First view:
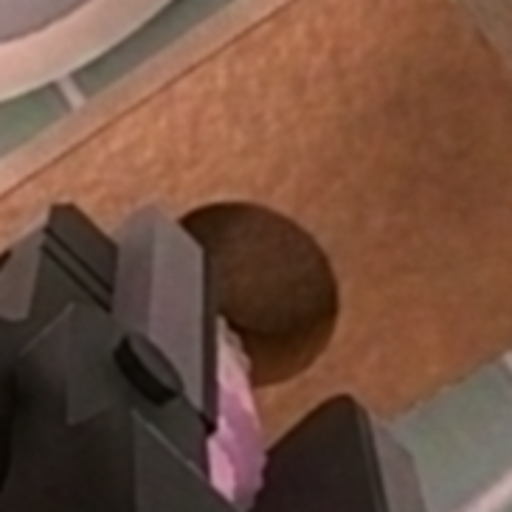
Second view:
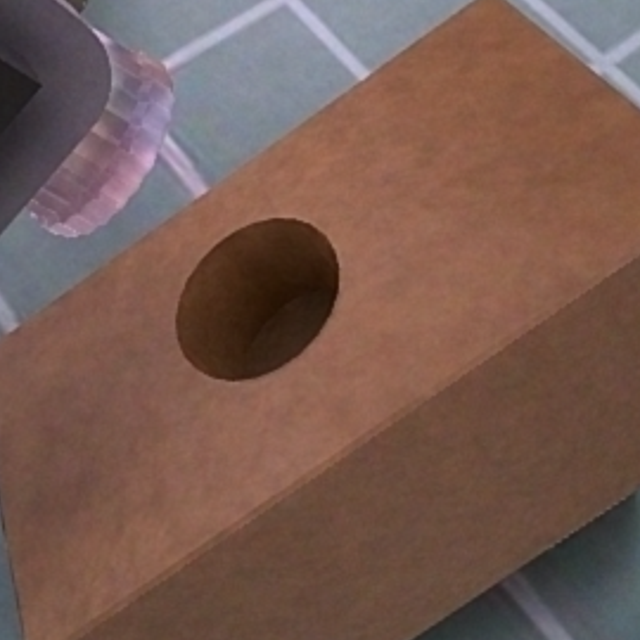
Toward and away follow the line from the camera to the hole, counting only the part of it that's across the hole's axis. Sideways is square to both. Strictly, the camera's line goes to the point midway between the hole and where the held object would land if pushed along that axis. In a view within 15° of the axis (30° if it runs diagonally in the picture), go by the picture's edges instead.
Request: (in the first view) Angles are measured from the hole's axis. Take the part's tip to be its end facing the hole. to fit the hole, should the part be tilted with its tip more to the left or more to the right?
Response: right

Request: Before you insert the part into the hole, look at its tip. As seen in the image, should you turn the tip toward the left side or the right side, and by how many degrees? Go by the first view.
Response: The right side, 14 degrees

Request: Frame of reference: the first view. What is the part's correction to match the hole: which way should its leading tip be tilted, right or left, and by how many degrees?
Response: Right, 14 degrees

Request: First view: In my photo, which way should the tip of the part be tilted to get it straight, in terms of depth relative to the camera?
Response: Toward the camera

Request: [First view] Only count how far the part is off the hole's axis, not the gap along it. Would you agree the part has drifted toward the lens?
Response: Yes

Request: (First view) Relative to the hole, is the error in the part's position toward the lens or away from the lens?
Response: Toward the lens

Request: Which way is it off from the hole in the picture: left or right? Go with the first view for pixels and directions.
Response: Left
